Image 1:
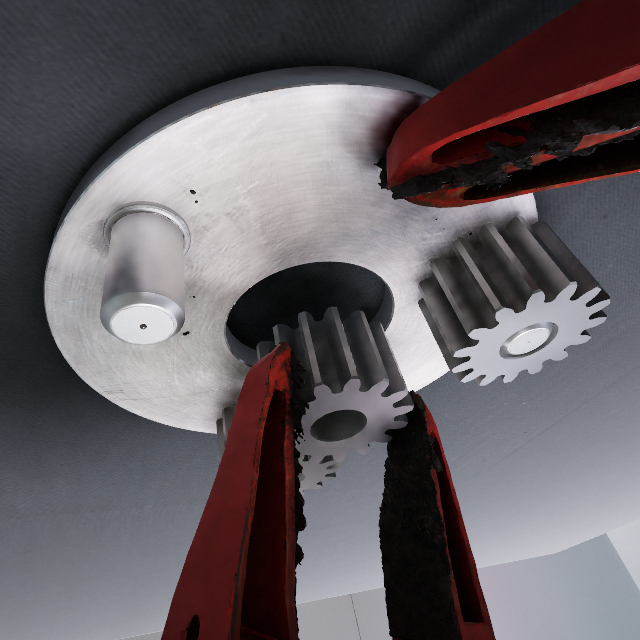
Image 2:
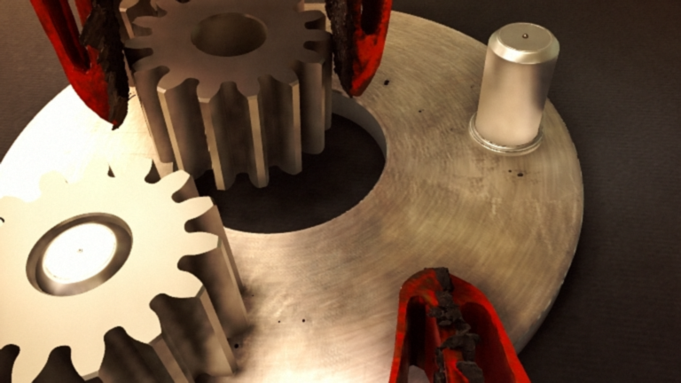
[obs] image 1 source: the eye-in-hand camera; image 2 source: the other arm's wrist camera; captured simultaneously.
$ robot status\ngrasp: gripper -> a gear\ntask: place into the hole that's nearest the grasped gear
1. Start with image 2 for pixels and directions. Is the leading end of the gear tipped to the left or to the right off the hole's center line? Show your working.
Leading end at (242, 124)
20 mm back along its center line: (232, 55)
If it were straight, that would be at (225, 53)
The difference has a component of 6.9 px to the right
At about 4.74 px/mm, that's 6.9 / 4.74 = 1.5 mm
Its back end leans asin(1.5 / 20) = 4° that way, so its leading end points to the left
=> left
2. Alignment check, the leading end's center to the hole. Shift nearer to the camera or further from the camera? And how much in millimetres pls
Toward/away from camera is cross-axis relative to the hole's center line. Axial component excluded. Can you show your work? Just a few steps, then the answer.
Image 2: leading end at (242, 124), hole at (281, 149)
Image 1: leading end at (321, 355), hole at (311, 326)
Let g be the gap along the axis, d the offset away from image 2's camera, and s the offset to the right in image 2
s ≈ -7.8 mm
In image 2 it looks 7.3 mm out along the axis: 0.74 g + 0.67 d + 0.03 s = 7.3
In image 1 it looks 0.5 mm across the axis (right is positive): -0.74 d - 0.68 s = 0.5
Solving: g = 4.3 mm, d = 6.5 mm
=> nearer, 6.5 mm
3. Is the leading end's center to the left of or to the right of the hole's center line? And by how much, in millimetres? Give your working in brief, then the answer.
Leading end at (242, 124), hole at (281, 149)
Gap along the axis ≈ 4.4 mm
Pushed straight in, it lands at (245, 138)
Its miss has a component of 32.5 px to the left
Scale that way ≈ 4.15 px/mm
Offset = 32.5 / 4.15 = 7.8 mm
=> left, 7.8 mm
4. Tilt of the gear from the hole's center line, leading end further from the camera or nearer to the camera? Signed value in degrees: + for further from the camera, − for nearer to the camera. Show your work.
If it were straight, the gear would be seen about 51° from end-on
It's seen about 48° from end-on
Its back end leans 51 - 48 = 3° nearer to the camera, so its leading end points further from the camera
=> 3
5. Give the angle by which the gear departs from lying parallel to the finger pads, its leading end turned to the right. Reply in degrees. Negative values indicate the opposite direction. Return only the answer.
0
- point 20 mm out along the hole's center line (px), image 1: (326, 382)
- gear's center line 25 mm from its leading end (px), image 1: (338, 425)
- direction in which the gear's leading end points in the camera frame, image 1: [-0.19, -0.70, 0.69]
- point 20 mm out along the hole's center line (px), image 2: (268, 80)
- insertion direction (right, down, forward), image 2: [0.05, 0.68, 0.73]
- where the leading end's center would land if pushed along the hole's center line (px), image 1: (318, 344)
